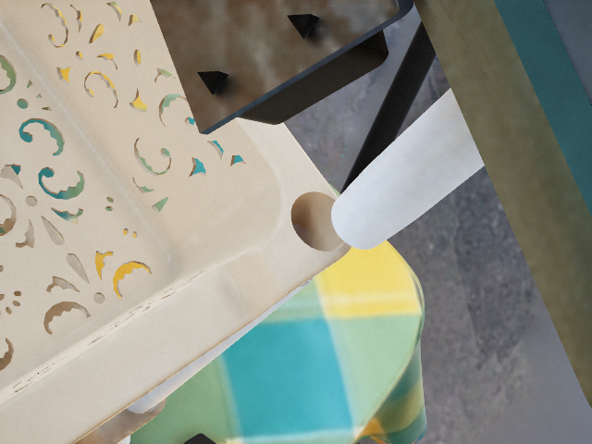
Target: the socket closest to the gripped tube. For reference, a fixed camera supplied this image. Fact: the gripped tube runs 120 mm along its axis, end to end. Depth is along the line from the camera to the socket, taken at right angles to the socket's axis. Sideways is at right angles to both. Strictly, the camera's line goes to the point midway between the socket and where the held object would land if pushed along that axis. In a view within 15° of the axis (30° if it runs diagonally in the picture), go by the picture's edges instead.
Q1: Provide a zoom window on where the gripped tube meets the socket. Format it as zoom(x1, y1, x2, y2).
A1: zoom(190, 60, 490, 360)
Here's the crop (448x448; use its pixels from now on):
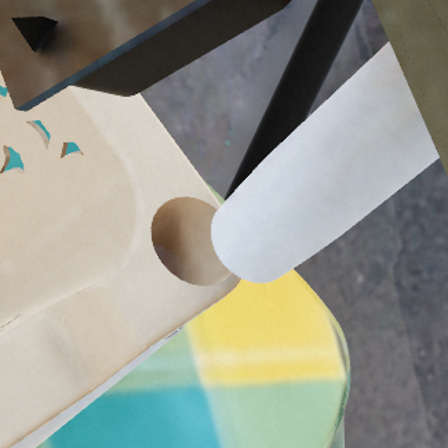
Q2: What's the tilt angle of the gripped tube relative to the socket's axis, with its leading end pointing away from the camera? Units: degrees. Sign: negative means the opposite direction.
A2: 1
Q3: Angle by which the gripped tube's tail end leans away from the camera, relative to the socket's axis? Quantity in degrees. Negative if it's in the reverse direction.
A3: -1
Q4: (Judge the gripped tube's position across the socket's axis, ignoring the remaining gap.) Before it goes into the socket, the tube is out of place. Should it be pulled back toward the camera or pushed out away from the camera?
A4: Pulled back
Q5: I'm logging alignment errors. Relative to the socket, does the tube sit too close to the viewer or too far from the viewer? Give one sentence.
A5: It sits too far from the viewer.
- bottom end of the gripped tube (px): (250, 241)
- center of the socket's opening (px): (194, 241)
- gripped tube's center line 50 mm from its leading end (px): (412, 102)
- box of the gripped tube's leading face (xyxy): [209, 199, 291, 284]
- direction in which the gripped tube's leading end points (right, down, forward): [-0.43, 0.40, 0.81]
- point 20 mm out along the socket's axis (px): (252, 190)
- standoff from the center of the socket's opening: 8.0 mm
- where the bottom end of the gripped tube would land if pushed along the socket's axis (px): (227, 261)
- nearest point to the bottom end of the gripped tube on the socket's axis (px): (216, 221)
